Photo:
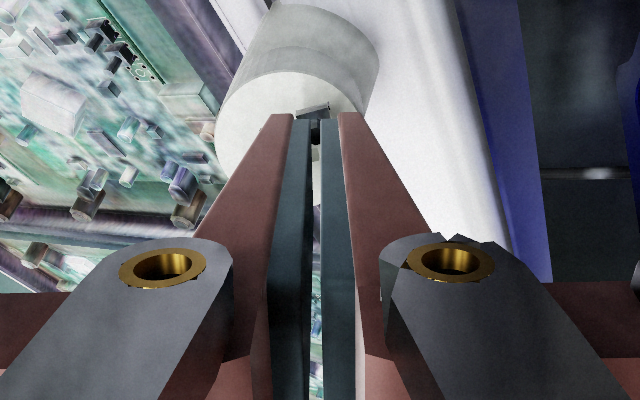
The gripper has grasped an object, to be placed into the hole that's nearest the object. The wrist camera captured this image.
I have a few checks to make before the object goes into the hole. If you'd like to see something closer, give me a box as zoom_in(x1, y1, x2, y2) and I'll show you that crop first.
zoom_in(240, 10, 440, 210)
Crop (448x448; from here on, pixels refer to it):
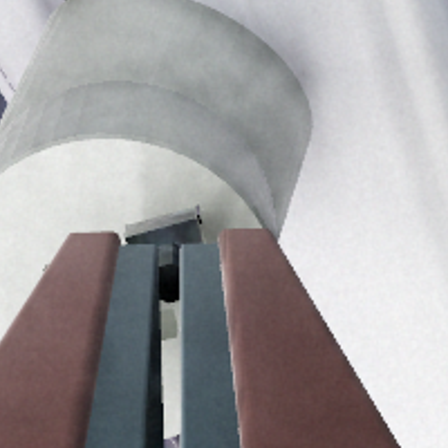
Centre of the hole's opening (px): [112, 301]
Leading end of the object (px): [170, 243]
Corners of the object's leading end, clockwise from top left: [125, 224], [199, 204], [215, 262], [142, 282]
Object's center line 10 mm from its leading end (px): [170, 281]
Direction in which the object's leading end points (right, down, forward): [0.00, -0.41, 0.91]
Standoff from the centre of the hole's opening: 1.9 mm
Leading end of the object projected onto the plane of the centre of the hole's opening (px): [171, 235]

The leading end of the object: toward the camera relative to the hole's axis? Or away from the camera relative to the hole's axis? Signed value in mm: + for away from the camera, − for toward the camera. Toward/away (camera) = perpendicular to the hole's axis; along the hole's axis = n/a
-6.9

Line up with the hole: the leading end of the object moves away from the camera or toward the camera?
Away

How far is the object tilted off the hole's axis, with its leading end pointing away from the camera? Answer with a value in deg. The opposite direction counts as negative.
+6
